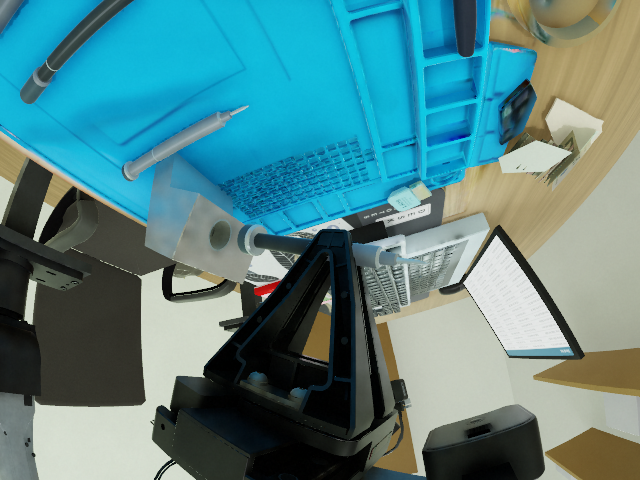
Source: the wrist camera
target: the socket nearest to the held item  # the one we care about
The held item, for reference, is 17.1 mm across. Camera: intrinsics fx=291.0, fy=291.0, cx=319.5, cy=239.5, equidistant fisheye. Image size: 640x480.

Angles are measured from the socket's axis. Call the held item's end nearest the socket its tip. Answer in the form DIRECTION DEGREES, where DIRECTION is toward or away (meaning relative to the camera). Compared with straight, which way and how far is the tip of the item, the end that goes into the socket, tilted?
away 9
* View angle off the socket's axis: 48°
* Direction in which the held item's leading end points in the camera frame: [-0.85, -0.10, 0.51]

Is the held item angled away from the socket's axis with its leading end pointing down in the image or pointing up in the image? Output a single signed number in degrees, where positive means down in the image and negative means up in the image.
6
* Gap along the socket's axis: 24 mm
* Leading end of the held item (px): (247, 238)
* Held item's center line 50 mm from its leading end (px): (324, 249)

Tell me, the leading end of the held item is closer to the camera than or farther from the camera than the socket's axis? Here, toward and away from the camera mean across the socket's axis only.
Closer

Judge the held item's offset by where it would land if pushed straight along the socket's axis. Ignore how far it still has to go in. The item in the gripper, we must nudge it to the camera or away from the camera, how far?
Away from the camera, 4 mm.
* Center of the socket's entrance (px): (220, 235)

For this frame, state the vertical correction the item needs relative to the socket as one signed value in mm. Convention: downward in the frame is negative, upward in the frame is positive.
-3 mm

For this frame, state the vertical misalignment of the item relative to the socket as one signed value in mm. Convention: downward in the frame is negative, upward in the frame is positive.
+3 mm
